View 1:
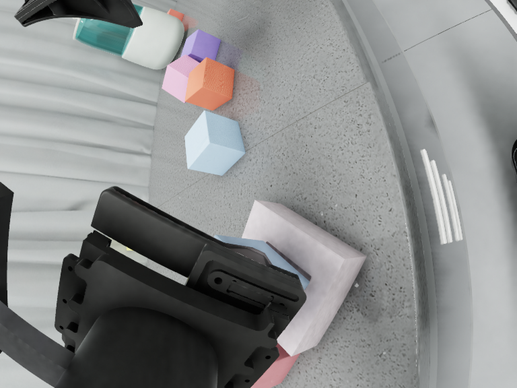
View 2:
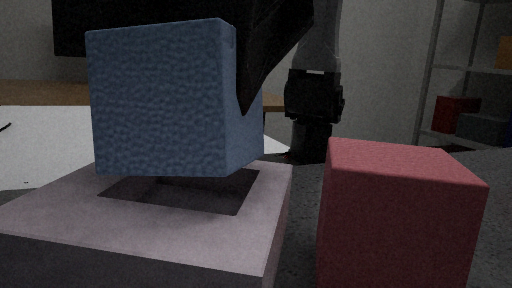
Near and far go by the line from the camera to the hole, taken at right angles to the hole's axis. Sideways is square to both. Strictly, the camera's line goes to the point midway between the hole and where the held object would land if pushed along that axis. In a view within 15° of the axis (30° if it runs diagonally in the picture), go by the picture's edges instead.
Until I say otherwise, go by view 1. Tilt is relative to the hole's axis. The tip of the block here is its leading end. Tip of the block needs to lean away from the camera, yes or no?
No
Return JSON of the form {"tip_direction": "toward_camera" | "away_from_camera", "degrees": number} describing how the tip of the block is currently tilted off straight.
{"tip_direction": "away_from_camera", "degrees": 10.5}
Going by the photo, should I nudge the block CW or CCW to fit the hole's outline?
Nudge it 5.4° CCW.
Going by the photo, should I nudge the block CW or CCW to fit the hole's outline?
Nudge it 5.4° CCW.
